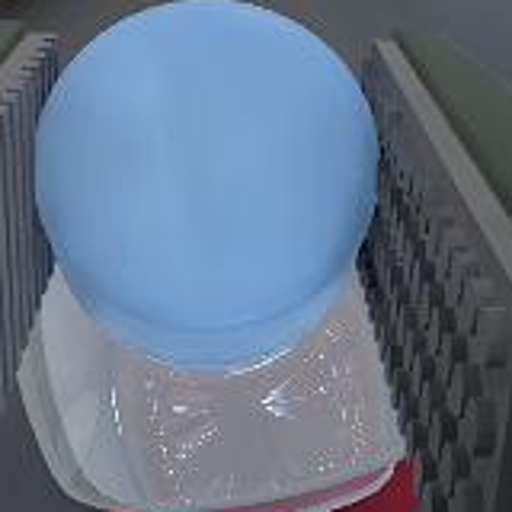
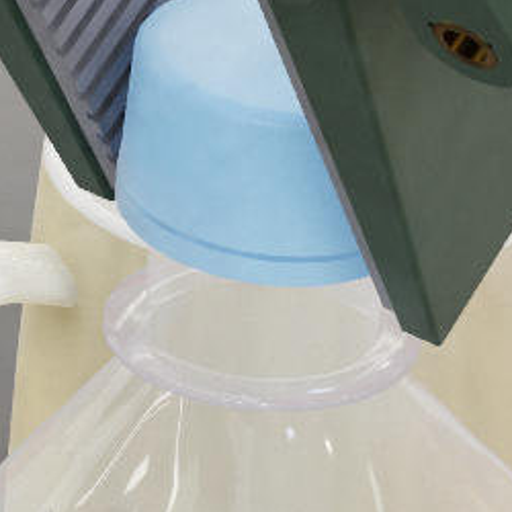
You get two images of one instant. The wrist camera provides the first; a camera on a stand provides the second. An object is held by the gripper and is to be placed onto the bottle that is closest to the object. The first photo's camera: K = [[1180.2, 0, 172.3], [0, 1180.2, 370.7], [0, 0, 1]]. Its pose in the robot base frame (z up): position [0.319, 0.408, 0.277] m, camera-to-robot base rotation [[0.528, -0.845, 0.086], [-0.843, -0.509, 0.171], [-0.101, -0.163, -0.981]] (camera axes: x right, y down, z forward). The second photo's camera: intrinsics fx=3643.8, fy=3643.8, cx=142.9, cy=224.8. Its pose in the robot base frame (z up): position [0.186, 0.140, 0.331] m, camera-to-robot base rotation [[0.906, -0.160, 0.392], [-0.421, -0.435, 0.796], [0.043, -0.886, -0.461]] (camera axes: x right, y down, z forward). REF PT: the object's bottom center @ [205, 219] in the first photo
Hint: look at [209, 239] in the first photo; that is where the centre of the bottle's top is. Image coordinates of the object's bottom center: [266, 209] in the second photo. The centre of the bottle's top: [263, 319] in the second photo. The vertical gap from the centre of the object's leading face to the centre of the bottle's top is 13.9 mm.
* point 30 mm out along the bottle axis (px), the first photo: [186, 148]
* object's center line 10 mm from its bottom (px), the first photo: [205, 189]
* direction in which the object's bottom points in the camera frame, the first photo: [0.03, 0.16, 0.99]
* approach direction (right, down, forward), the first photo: [0.10, 0.16, 0.98]
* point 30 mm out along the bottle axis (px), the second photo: [280, 60]
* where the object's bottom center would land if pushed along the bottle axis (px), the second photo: [258, 328]
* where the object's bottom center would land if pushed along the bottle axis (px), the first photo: [214, 254]

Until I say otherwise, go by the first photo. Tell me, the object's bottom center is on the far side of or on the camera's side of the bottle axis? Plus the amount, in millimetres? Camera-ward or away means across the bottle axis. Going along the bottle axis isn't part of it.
2 mm to the camera's side

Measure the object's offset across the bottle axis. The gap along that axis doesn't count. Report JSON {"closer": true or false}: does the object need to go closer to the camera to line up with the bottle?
{"closer": false}

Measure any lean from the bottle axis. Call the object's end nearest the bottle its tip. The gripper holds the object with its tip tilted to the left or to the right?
The tip is tilted to the left.

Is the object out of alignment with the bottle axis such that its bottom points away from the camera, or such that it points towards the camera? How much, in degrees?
1° away
